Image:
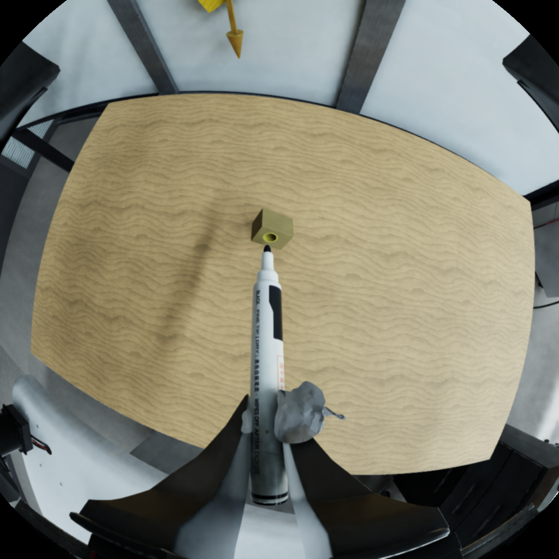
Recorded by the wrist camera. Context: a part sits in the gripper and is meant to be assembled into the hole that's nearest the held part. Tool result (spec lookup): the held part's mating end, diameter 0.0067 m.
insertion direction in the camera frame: [-0.01, -0.88, 0.48]
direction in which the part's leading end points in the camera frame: [-0.02, -0.85, 0.53]
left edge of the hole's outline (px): (263, 237)
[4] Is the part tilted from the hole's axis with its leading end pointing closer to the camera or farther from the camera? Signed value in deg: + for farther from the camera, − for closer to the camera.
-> 3.2
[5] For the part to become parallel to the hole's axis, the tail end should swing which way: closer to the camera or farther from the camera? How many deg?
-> farther, 3.2 degrees
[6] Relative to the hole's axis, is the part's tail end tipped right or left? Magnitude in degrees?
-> right, 0.4 degrees
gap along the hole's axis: 5.9 mm
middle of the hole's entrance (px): (270, 237)
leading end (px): (267, 245)
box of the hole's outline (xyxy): [263, 233, 276, 241]
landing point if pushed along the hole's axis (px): (267, 237)
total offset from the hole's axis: 1.6 mm
